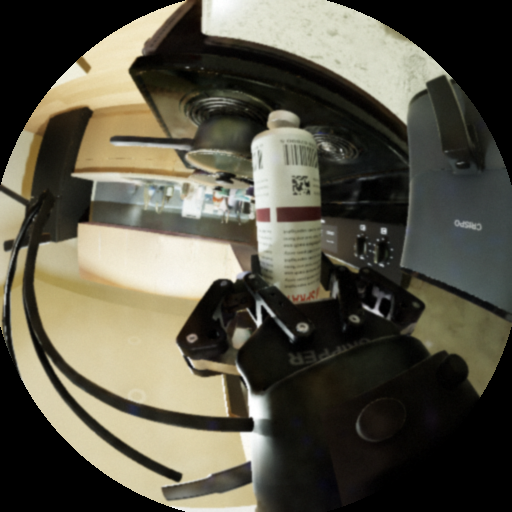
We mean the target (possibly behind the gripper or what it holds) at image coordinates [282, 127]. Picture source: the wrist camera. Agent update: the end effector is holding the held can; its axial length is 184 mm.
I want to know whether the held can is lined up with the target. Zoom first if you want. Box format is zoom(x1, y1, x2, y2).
zoom(180, 80, 350, 250)
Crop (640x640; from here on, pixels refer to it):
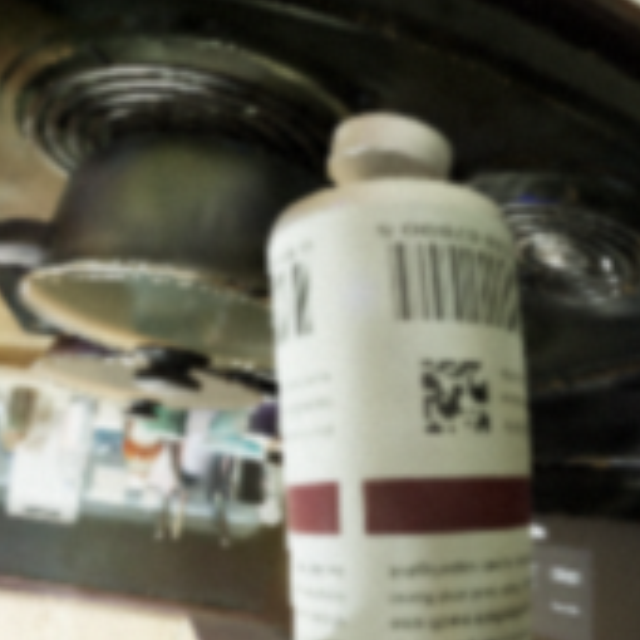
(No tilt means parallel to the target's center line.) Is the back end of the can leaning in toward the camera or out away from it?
away
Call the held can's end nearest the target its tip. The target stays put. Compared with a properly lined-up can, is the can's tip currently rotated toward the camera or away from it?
The tip is rotated 4° toward the camera.
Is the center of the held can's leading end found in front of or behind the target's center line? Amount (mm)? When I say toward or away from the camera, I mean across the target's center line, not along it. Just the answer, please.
4.5 mm behind
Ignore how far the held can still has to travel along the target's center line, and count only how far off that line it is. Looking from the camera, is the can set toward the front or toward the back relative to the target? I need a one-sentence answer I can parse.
It is set toward the back.
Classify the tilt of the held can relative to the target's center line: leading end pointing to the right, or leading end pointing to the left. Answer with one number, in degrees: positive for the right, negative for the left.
-14
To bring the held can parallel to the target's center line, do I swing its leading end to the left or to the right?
right
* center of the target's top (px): (386, 180)
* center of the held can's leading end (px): (388, 222)
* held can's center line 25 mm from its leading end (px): (397, 326)
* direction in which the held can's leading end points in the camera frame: [-0.07, -0.97, -0.25]
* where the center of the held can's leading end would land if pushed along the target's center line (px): (394, 191)
